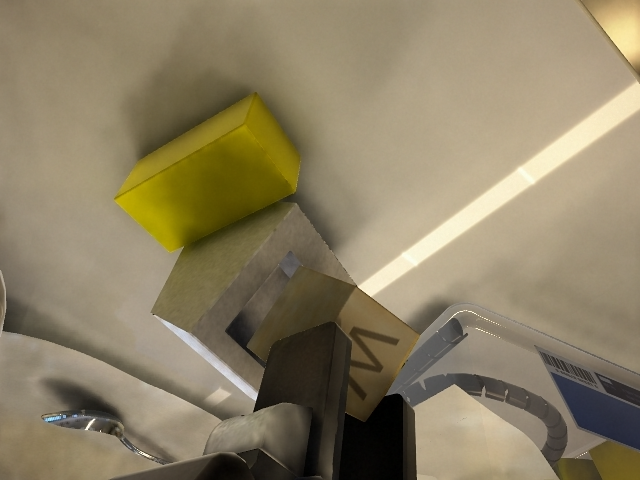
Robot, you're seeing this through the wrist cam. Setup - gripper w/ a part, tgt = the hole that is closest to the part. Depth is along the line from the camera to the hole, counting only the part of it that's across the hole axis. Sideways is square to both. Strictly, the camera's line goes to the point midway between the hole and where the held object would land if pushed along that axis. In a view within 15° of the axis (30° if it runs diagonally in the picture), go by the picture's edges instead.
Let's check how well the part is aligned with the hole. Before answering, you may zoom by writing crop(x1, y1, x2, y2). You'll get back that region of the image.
crop(140, 170, 450, 480)
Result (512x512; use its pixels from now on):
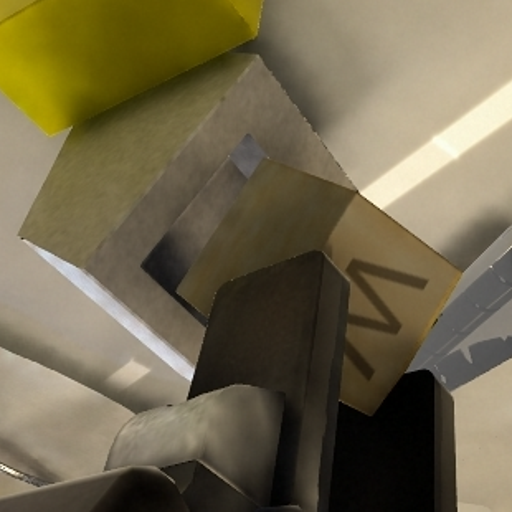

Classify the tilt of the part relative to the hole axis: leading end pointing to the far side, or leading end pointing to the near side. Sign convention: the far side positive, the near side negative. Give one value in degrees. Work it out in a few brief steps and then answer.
Leading end at (275, 257)
20 mm back along its center line: (333, 295)
If it were straight, that would be at (348, 283)
The difference has a component of 9.1 px to the near side
At about 3.9 px/mm, that's 9.1 / 3.9 = 2.3 mm
Its back end leans asin(2.3 / 20) = 7° that way, so its leading end points to the far side
Answer: +7

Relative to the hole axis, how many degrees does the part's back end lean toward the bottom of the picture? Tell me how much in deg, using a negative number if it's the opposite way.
+8

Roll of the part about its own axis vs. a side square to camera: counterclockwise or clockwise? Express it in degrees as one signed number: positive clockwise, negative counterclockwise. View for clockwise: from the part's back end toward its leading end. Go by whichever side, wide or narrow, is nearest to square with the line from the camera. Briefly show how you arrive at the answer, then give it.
Across its leading end, its midline runs from (234, 323) to (314, 193)
Square to the camera, that would run from (233, 323) to (315, 193)
So it's rolled about 1° counterclockwise
Answer: -1

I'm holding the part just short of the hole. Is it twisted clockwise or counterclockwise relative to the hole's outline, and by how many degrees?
Counterclockwise, 12 degrees.

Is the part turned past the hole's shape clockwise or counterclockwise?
counterclockwise

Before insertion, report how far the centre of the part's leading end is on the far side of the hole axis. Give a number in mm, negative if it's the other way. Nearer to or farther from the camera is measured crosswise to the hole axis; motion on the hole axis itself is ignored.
-3.1

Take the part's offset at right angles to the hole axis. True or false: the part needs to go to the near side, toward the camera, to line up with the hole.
False
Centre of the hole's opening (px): (244, 248)
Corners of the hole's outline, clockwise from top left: (247, 130), (330, 233), (242, 362), (139, 266)
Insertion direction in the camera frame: [-0.66, -0.08, 0.75]
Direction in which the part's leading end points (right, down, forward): [-0.53, -0.17, 0.83]
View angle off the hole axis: 40 degrees
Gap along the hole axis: 13.2 mm
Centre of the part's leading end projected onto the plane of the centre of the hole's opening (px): (234, 242)
